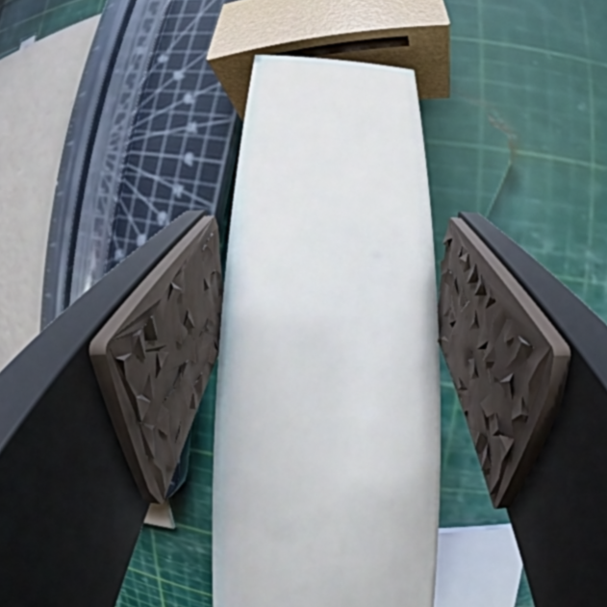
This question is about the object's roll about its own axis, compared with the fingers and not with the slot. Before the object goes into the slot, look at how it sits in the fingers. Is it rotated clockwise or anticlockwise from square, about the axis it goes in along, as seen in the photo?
It's rotated clockwise from square.

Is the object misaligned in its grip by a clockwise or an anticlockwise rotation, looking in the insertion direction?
Clockwise

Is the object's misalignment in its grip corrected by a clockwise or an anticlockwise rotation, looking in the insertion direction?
Anticlockwise

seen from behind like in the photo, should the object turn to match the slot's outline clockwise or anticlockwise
anticlockwise

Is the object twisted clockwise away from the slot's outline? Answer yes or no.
Yes

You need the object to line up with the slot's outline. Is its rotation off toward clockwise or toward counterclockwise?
It's off toward clockwise.

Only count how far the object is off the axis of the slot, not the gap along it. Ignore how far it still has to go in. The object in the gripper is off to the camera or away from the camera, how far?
To the camera, 4.0 mm.

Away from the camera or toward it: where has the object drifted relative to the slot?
Toward it
